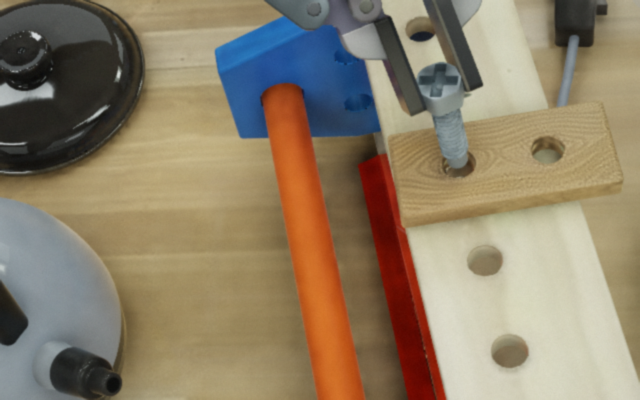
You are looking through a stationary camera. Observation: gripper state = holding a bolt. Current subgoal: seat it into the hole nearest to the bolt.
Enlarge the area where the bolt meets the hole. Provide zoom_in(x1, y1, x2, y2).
zoom_in(390, 100, 500, 210)
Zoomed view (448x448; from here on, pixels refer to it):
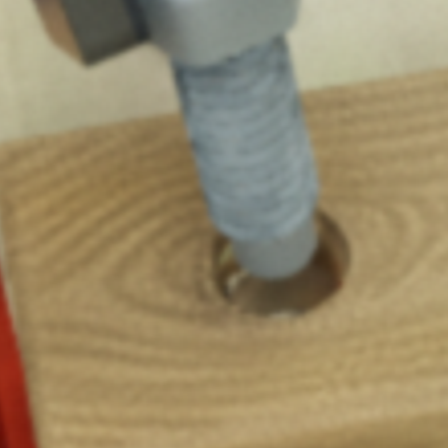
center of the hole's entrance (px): (278, 259)
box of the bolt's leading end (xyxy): [233, 212, 317, 281]
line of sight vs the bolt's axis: 36 deg
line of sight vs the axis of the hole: 33 deg
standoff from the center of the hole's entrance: 2 mm
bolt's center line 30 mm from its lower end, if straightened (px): (261, 72)
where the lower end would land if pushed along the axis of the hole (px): (276, 258)
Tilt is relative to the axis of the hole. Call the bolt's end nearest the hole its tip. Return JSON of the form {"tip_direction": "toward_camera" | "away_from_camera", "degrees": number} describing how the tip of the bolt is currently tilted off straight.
{"tip_direction": "toward_camera", "degrees": 2}
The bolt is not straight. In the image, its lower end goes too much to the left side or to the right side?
right
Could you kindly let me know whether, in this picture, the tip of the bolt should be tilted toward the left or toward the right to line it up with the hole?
The tip should be tilted toward the left.
